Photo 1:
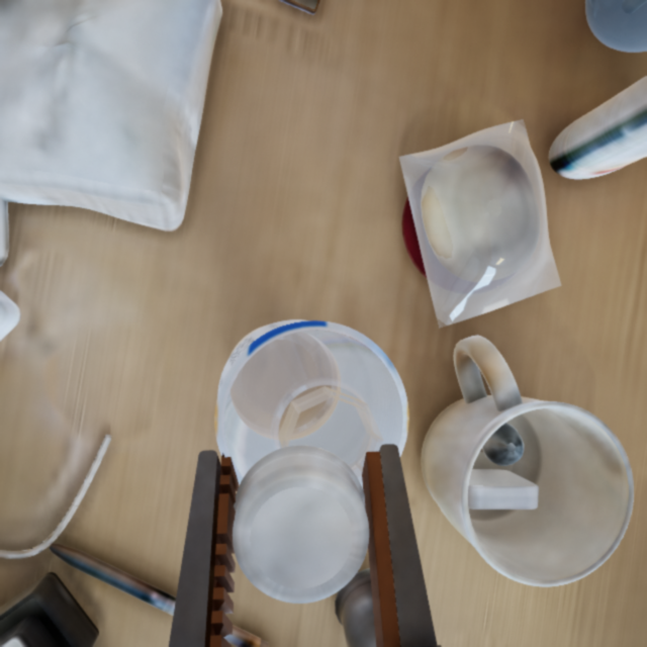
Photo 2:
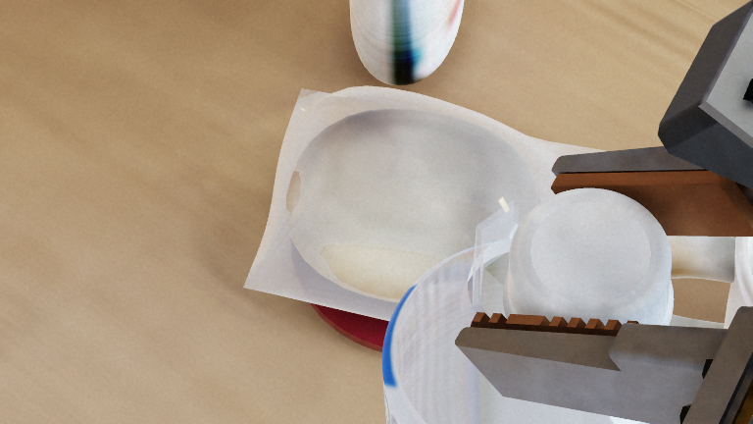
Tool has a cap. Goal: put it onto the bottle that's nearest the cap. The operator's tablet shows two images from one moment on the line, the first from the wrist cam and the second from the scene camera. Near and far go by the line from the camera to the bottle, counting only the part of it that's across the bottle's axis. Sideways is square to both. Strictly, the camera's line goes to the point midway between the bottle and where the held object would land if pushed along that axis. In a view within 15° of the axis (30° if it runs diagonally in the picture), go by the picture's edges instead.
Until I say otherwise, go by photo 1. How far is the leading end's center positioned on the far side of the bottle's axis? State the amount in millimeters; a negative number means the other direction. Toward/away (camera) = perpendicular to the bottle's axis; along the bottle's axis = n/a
9.0
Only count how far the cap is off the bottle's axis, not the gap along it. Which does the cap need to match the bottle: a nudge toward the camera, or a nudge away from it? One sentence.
It needs a nudge toward the camera.
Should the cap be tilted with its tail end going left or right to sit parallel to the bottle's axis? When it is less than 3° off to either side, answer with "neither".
Right
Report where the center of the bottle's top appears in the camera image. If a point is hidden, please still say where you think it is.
[333, 443]
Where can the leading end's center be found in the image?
[300, 510]
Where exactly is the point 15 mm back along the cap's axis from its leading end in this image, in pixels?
[301, 534]
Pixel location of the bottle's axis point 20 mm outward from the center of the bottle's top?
[348, 461]
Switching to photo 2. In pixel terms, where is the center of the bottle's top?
[536, 250]
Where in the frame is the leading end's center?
[587, 300]
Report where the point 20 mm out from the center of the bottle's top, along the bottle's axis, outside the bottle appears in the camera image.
[539, 184]
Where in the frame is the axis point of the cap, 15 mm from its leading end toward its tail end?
[590, 257]
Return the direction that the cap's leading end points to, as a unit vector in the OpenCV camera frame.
[0.07, 0.53, 0.84]
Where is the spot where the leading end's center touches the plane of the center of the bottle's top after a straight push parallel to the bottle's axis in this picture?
[586, 313]
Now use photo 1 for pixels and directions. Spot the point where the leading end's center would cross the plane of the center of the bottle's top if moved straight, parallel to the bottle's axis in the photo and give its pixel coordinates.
[298, 505]
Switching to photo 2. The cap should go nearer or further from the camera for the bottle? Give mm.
Further, 13.3 mm.
